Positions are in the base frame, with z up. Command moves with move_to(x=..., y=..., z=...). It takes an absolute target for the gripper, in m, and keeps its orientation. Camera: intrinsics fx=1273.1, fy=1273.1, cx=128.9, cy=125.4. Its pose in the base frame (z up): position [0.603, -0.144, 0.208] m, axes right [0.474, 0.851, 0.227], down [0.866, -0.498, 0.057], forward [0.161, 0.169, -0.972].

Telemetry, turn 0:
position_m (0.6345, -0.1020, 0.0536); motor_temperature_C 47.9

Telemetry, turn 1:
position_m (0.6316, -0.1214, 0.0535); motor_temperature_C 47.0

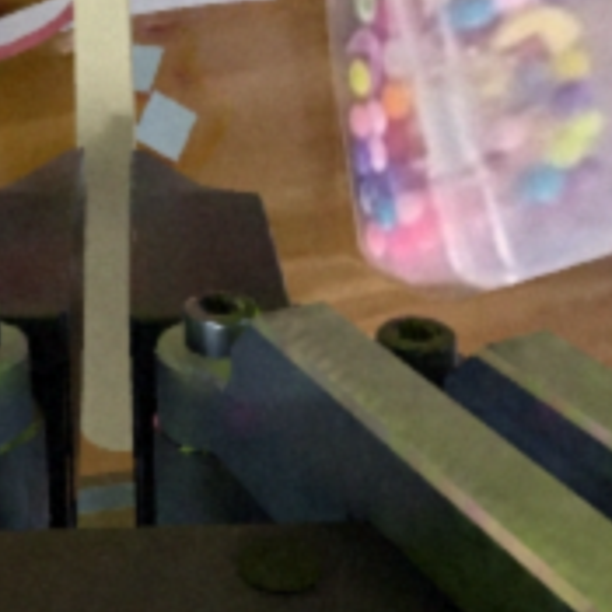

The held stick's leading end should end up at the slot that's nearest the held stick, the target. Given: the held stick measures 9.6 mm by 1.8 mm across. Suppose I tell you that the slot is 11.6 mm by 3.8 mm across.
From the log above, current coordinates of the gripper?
(0.6316, -0.1214, 0.0535)
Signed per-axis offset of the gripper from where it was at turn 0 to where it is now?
(-0.0029, -0.0194, -0.0001)
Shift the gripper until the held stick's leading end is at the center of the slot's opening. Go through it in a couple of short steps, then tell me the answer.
Now at (0.6316, -0.1214, 0.0535)
Move by (0.0071, -0.0033, -0.0018)
x: 0.6316 + 0.0071 = 0.6387
y: -0.1214 - 0.0033 = -0.1247
z: 0.0535 - 0.0018 = 0.0517
Final answer: move_to(x=0.6387, y=-0.1247, z=0.0517)
